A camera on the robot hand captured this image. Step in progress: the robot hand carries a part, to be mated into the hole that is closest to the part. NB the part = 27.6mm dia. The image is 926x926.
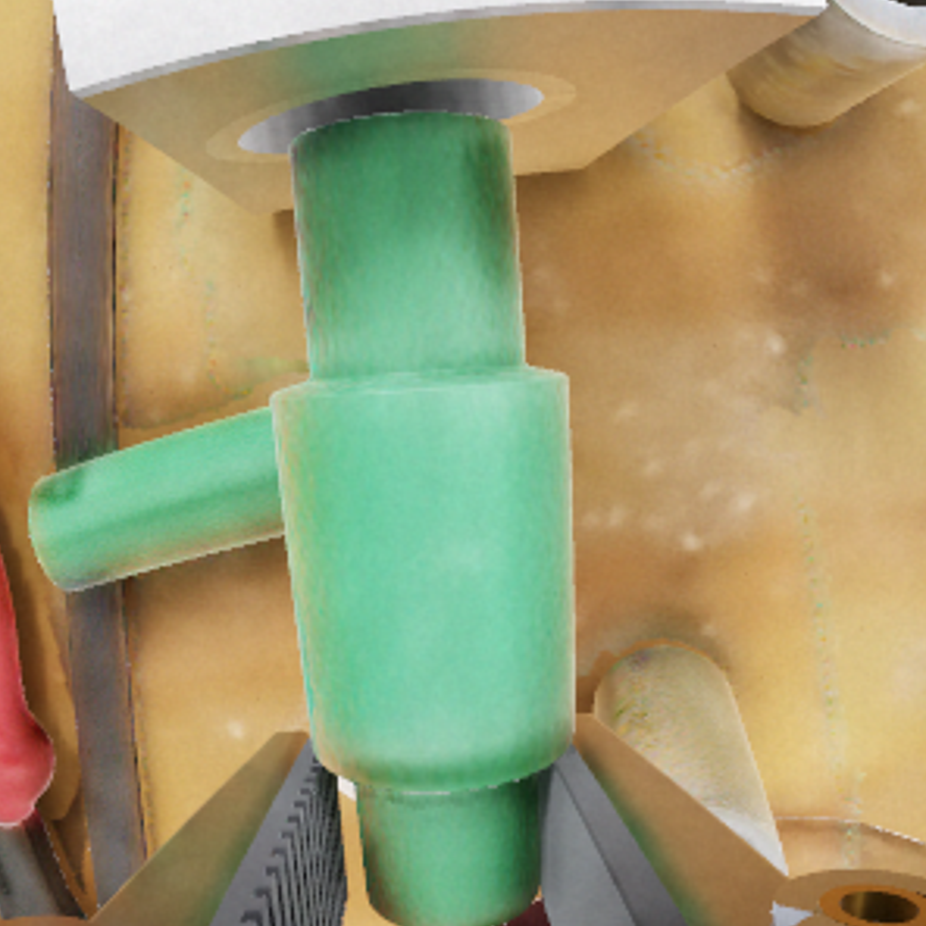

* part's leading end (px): (399, 134)
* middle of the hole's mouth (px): (390, 118)
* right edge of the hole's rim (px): (542, 100)
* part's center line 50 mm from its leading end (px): (436, 635)
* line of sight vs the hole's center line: 78 deg
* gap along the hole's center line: 2.6 mm
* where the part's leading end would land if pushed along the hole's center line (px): (394, 108)

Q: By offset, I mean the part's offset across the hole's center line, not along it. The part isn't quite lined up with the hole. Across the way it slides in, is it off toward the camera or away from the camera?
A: toward

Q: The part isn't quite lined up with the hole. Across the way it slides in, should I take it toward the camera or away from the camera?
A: away

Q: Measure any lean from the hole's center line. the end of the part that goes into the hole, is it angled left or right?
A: right

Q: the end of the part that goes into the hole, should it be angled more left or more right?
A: left

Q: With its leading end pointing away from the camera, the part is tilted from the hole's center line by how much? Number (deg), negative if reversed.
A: +1

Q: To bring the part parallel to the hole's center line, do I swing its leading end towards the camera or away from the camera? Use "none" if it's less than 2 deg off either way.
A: none
